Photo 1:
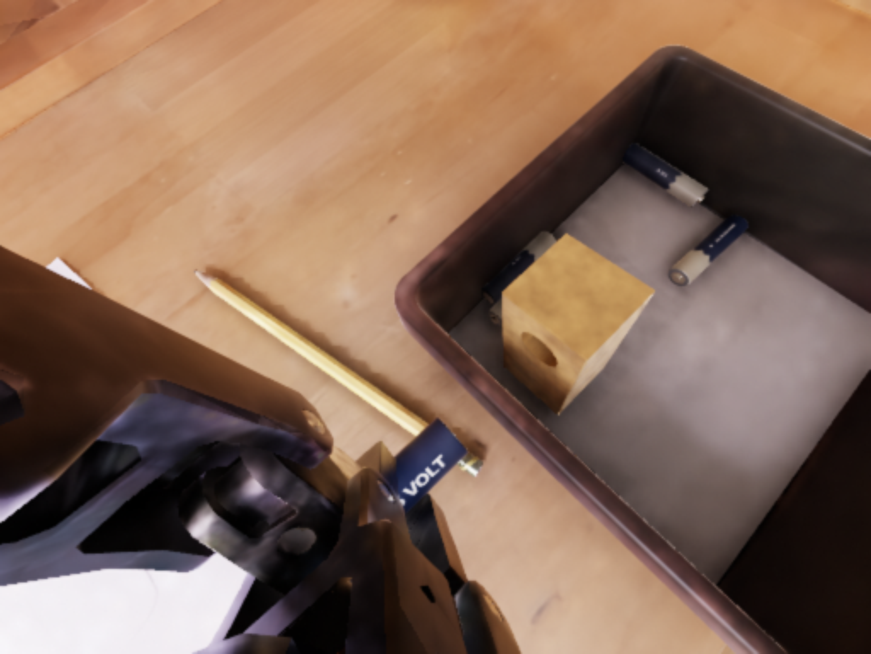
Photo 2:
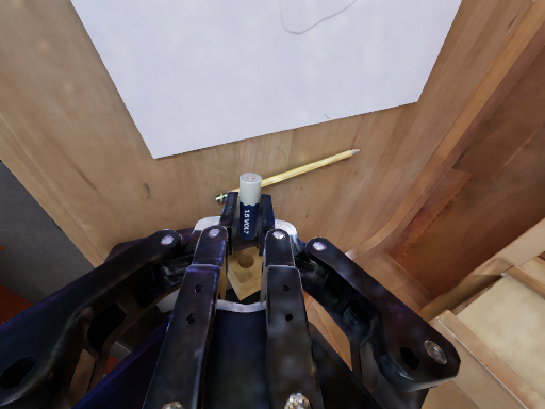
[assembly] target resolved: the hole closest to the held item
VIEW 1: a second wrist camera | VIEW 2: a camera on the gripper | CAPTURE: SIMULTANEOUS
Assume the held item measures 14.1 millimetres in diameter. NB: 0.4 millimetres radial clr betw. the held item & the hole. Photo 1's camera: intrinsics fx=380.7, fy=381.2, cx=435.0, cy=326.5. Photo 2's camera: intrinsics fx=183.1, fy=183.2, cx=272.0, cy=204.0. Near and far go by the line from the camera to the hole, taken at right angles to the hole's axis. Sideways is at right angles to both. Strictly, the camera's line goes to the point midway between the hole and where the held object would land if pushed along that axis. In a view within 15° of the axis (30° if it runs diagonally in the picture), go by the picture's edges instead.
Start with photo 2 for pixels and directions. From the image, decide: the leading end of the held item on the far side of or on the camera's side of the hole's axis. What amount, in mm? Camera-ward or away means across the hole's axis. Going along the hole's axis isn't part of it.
1.5 mm to the camera's side
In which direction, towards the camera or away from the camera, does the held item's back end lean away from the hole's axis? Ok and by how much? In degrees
2° away
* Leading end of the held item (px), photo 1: x=453, y=433
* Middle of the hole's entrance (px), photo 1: x=538, y=349
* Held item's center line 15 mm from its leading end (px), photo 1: x=415, y=469
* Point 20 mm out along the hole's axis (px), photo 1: x=495, y=392
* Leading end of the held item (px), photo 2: x=247, y=233
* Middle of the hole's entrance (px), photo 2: x=246, y=261
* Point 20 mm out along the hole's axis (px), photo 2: x=246, y=247
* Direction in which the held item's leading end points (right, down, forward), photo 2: [-0.11, 0.81, 0.57]
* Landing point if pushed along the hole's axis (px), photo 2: x=246, y=262
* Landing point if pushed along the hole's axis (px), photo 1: x=540, y=348
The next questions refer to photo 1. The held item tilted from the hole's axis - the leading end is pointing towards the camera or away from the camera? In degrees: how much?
2° towards
